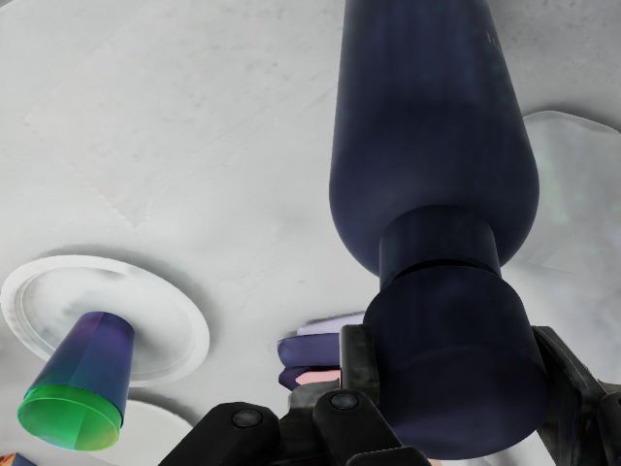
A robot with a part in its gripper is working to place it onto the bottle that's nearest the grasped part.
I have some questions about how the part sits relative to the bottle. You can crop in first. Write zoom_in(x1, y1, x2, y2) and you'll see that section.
zoom_in(261, 106, 621, 466)
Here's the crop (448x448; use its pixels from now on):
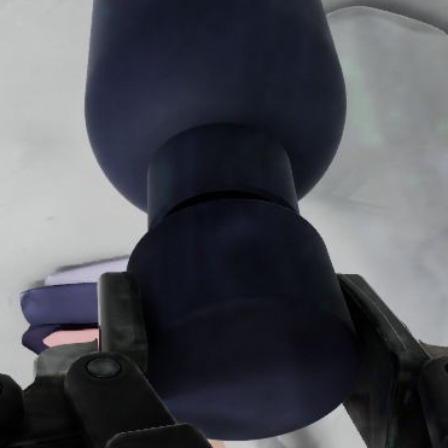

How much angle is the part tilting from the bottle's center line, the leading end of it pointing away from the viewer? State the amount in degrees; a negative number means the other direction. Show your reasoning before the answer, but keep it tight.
If it were straight, the part would be seen about 51° from end-on
It's seen about 47° from end-on
Its rear end leans 51 - 47 = 4° toward the viewer, so its leading end points away from the viewer
Answer: 4

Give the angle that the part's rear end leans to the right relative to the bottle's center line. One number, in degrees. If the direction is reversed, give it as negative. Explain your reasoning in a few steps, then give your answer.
Leading end at (225, 271)
20 mm back along its center line: (240, 346)
If it were straight, that would be at (232, 352)
The difference has a component of 7.9 px to the right
At about 5.27 px/mm, that's 7.9 / 5.27 = 1.5 mm
Its rear end leans asin(1.5 / 20) = 4° that way, so its leading end points to the left
Answer: 4

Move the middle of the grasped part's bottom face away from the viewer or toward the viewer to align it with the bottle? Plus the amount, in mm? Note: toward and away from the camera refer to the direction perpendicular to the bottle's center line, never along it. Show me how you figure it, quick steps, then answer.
Leading end at (225, 271), bottle at (224, 238)
Gap along the axis ≈ 19.1 mm
Pushed straight on, it lands at (219, 206)
Its miss has a component of 32.2 px toward the viewer
Scale that way ≈ 2.88 px/mm
Offset = 32.2 / 2.88 = 11.2 mm
Answer: 11.2 mm away
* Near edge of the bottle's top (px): (219, 183)
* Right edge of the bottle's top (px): (303, 232)
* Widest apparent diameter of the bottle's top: 156 px
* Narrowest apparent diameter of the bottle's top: 101 px
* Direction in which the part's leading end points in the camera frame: [0.02, -0.62, 0.79]
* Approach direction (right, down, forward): [0.08, -0.68, 0.73]
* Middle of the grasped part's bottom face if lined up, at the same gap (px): (230, 303)
